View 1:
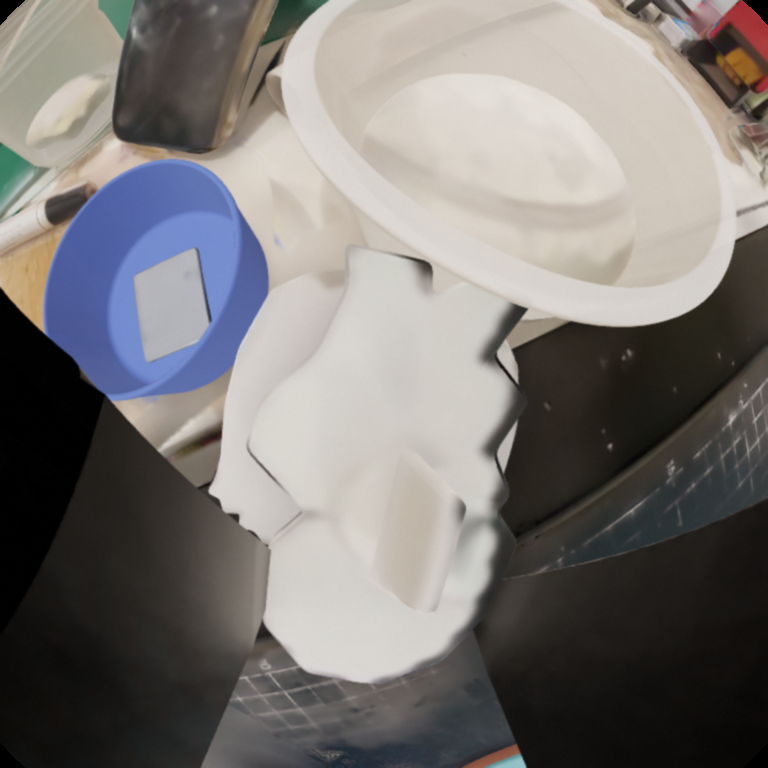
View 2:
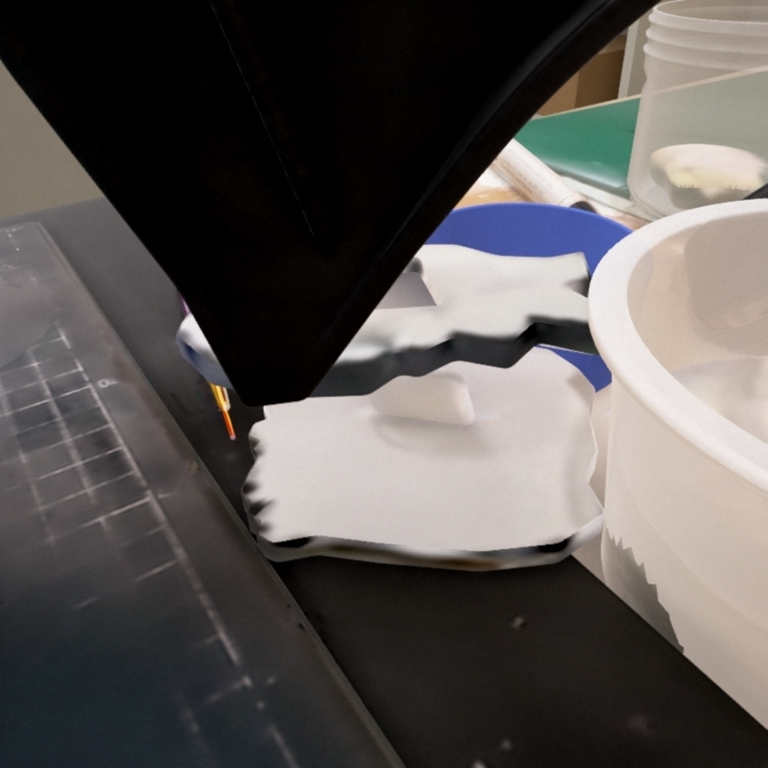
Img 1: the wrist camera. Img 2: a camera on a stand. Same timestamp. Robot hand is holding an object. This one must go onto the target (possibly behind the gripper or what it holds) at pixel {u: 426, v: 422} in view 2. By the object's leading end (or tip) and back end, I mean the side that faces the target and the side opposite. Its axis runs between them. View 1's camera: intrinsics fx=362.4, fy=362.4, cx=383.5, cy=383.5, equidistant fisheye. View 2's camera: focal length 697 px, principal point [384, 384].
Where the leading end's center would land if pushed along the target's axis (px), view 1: [383, 468]
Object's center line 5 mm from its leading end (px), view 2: [386, 301]
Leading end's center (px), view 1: [387, 503]
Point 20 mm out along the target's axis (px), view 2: [426, 350]
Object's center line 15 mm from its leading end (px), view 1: [392, 544]
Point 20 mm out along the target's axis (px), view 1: [363, 446]
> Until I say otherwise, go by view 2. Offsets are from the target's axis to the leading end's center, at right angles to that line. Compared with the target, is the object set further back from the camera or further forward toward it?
Further forward
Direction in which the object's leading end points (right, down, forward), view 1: [-0.04, -0.06, 1.00]
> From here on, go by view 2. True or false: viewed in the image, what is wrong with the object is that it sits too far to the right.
False
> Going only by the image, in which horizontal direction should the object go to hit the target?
Rightward
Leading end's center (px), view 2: [389, 322]
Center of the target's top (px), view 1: [366, 435]
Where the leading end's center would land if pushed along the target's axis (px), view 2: [393, 438]
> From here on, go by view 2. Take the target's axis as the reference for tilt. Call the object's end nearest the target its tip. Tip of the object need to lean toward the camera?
Yes
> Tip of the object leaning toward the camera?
No
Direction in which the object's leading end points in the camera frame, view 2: [0.12, 0.79, 0.60]
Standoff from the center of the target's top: 30 mm
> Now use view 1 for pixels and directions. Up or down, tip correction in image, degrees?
Down 5°
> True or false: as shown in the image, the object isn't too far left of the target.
True
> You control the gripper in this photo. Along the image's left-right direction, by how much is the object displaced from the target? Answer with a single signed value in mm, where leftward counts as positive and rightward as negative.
-4 mm
